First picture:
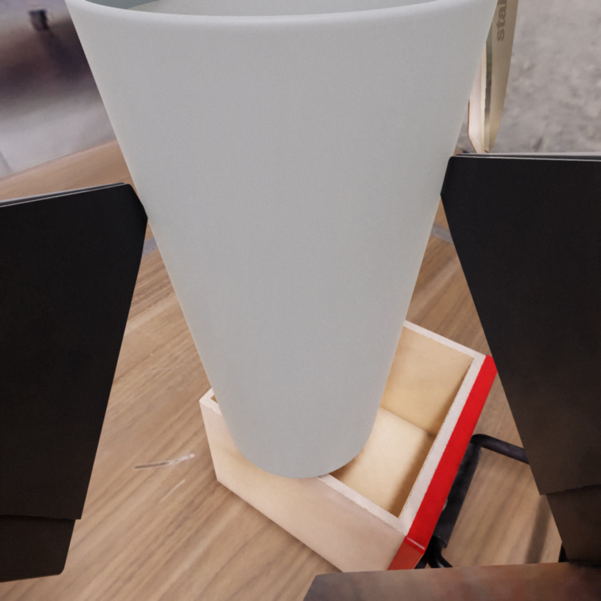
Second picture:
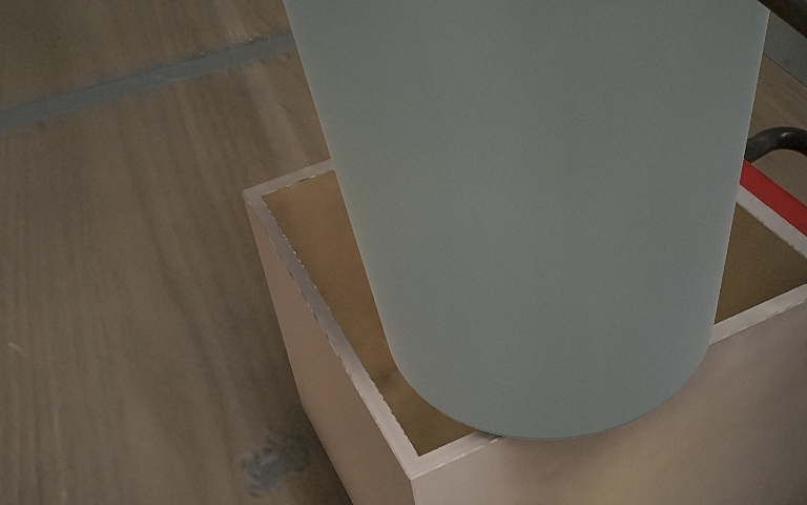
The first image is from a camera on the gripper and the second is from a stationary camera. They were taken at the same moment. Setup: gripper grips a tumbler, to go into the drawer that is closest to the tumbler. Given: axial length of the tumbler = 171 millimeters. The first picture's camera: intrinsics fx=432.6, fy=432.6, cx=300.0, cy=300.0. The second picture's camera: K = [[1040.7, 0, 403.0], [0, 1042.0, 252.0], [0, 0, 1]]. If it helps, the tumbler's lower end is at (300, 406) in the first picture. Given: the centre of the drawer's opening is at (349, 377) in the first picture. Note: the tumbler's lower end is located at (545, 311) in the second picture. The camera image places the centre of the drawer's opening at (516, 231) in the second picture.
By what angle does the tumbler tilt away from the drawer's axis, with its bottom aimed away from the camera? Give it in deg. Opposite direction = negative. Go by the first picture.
1
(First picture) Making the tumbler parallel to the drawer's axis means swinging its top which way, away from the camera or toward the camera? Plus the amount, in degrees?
1 degree away
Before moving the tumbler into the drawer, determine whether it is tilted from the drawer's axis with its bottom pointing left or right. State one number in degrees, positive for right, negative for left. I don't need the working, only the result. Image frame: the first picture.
3
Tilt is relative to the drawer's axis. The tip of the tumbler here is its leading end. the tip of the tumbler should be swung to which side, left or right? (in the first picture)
left
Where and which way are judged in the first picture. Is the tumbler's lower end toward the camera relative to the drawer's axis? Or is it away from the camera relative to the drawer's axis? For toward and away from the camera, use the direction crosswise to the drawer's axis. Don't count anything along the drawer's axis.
toward
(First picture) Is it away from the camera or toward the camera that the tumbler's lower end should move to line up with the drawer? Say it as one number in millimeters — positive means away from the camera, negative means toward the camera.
24.9
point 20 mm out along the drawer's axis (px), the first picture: (353, 353)
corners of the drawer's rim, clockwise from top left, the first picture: (317, 286), (474, 358), (399, 520), (209, 398)
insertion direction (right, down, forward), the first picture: [-0.04, 0.73, 0.69]
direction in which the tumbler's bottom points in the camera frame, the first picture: [0.02, 0.72, 0.70]
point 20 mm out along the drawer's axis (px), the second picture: (512, 167)
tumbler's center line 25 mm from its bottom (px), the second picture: (540, 229)
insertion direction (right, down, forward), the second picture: [0.12, 0.76, 0.64]
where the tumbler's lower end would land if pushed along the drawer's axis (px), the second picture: (546, 323)
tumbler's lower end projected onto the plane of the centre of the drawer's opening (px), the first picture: (300, 411)
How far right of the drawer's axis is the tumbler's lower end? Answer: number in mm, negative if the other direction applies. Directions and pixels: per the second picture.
5.8
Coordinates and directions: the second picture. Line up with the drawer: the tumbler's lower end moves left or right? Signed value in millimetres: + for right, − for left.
-5.8
